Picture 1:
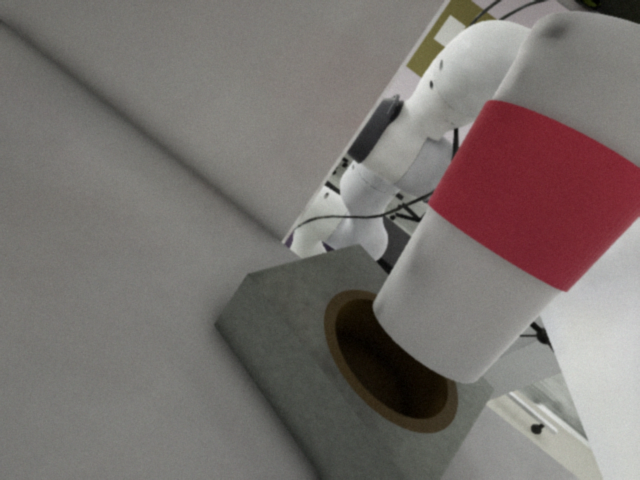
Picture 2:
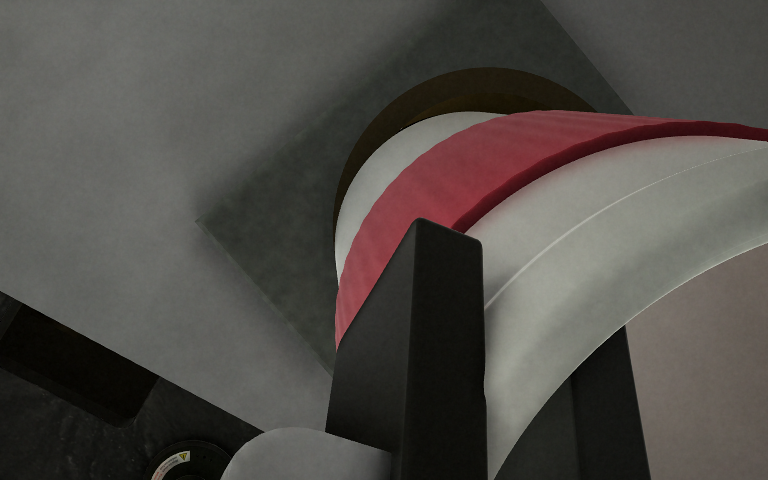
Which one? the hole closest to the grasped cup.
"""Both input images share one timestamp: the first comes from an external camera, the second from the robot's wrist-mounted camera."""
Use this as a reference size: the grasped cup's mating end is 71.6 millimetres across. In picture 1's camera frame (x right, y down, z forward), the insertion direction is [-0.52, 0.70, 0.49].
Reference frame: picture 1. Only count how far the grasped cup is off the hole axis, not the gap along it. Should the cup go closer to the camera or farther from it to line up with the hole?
Closer
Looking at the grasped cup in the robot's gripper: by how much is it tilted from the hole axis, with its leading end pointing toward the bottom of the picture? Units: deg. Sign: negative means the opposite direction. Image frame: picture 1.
9.8
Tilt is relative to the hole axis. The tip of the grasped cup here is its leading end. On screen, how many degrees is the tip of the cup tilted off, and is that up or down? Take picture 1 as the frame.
9.8°, down
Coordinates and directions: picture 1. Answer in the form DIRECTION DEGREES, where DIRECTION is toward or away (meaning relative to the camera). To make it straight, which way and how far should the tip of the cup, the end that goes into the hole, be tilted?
away 10.4
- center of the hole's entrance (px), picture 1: (392, 352)
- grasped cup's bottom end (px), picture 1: (424, 337)
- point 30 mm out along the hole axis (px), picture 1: (428, 319)
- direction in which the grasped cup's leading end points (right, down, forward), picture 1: [-0.49, 0.82, 0.28]
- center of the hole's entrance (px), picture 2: (494, 229)
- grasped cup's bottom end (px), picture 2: (465, 242)
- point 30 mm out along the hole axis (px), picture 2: (528, 224)
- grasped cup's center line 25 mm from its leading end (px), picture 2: (489, 267)
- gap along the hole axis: 15 mm
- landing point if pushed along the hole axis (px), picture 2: (451, 243)
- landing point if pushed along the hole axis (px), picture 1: (407, 352)
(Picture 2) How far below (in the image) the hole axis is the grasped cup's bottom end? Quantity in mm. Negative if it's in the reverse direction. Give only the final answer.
4
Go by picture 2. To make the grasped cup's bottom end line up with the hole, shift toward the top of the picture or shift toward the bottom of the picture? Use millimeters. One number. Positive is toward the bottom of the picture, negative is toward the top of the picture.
-4
